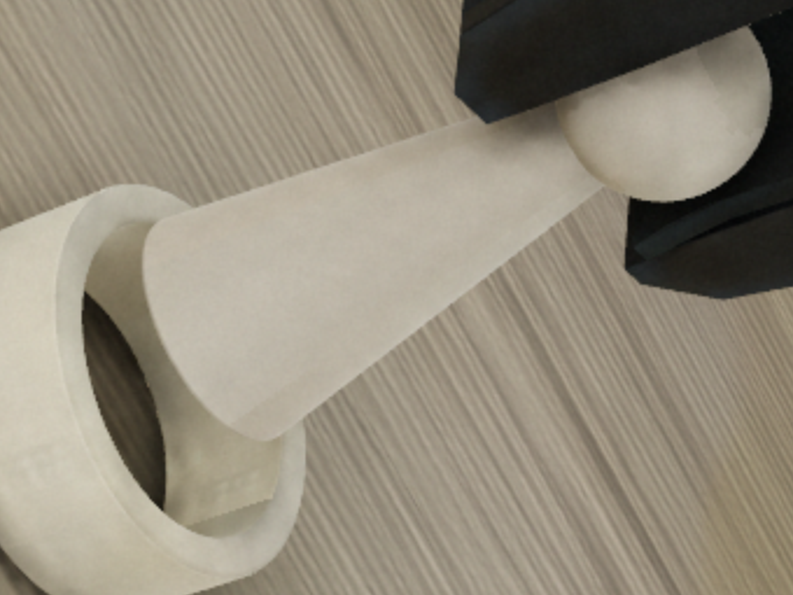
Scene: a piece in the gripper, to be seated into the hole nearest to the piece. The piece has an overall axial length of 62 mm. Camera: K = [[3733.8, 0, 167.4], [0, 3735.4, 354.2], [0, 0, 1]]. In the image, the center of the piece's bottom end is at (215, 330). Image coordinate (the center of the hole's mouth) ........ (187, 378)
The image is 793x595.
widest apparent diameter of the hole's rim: 328 px
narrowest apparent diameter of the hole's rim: 175 px
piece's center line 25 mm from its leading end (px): (422, 221)
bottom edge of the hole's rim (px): (243, 533)
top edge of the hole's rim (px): (131, 222)
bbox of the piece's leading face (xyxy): [138, 220, 288, 442]
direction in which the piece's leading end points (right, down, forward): [-0.79, 0.42, 0.45]
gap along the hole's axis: 5.4 mm
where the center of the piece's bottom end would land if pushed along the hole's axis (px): (172, 346)

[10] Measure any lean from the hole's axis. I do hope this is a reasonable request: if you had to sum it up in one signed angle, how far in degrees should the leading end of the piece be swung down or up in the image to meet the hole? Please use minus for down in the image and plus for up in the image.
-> +7°

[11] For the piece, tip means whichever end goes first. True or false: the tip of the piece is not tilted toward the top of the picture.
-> True

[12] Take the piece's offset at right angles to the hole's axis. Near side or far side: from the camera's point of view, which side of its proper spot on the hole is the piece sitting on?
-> Near side

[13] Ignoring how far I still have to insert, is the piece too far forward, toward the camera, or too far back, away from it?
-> It's too far forward.
